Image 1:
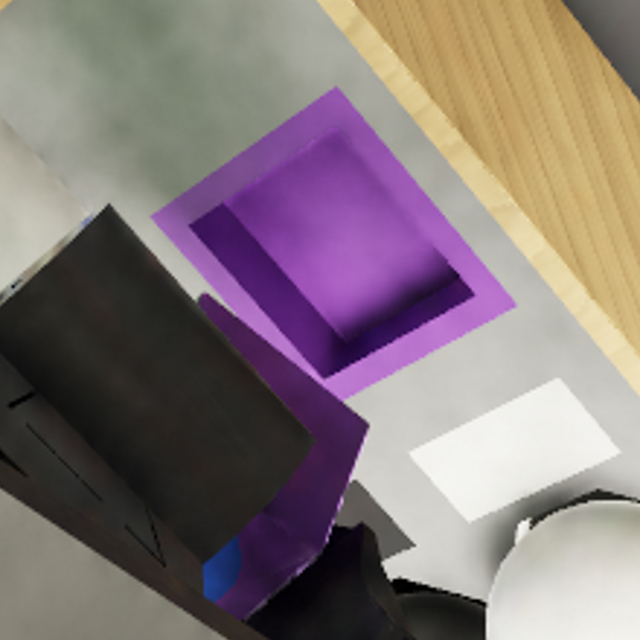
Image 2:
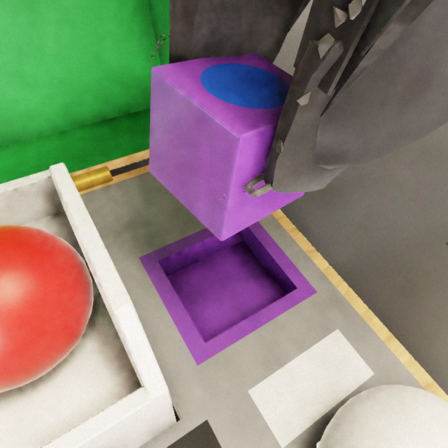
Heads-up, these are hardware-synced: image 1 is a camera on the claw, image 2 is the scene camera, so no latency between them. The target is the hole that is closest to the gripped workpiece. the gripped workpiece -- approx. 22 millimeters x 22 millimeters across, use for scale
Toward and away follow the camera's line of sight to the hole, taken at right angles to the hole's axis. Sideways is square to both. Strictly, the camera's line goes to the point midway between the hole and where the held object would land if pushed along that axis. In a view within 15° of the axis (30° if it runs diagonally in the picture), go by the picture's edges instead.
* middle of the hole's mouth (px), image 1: (329, 260)
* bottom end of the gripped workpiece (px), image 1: (228, 418)
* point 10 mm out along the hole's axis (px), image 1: (298, 307)
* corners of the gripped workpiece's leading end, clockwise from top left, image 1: (205, 286), (374, 423), (249, 539), (88, 414)
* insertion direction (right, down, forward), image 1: [0.36, -0.60, 0.71]
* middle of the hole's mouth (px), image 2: (227, 274)
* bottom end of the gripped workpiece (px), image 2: (228, 184)
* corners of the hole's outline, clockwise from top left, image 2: (158, 259), (245, 221), (298, 290), (204, 343)
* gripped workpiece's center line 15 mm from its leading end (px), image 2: (240, 120)
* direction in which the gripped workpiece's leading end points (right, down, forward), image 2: [-0.23, 0.76, 0.60]
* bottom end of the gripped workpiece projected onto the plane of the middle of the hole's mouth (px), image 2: (228, 274)
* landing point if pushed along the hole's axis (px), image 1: (332, 260)
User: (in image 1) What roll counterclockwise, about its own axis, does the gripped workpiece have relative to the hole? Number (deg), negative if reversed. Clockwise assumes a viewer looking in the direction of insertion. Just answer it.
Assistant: +11
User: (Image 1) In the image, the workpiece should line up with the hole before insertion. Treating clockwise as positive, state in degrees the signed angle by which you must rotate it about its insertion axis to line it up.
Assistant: +11°
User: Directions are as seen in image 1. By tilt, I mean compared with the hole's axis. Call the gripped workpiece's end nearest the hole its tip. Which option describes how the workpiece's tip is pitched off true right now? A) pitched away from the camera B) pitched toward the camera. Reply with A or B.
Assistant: A
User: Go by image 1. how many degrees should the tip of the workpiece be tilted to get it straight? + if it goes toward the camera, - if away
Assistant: +7°
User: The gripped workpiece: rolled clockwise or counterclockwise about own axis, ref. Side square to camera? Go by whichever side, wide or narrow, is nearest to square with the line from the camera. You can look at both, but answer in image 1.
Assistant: clockwise
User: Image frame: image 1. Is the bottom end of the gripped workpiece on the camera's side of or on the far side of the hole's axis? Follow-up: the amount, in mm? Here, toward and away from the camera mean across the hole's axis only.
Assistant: 0.2 mm to the camera's side
